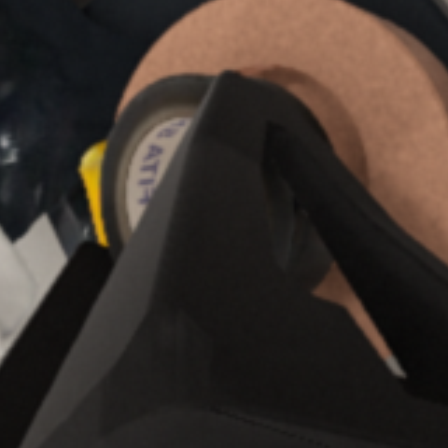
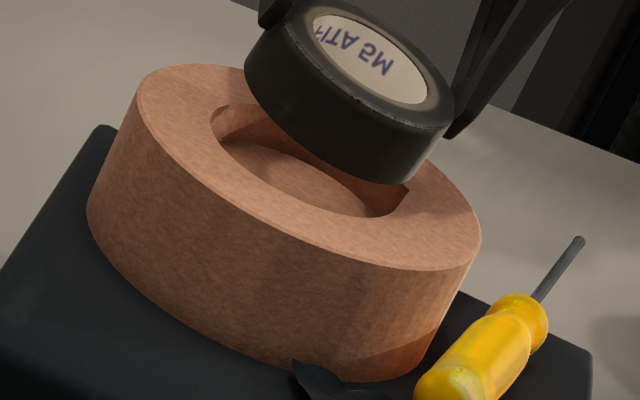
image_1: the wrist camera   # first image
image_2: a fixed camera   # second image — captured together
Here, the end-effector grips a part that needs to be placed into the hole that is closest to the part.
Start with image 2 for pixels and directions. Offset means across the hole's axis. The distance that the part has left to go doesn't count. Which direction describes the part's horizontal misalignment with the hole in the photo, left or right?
Right
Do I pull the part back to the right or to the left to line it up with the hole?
left
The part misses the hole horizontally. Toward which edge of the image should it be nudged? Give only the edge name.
left
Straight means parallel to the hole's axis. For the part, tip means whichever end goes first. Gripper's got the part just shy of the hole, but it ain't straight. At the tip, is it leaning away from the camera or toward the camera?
Away
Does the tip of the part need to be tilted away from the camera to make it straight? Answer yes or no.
no
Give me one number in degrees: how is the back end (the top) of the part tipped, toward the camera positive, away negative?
+3°
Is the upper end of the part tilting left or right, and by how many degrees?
Right, 9 degrees
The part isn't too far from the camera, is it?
Yes, it is.
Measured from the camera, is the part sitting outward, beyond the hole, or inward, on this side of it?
Outward
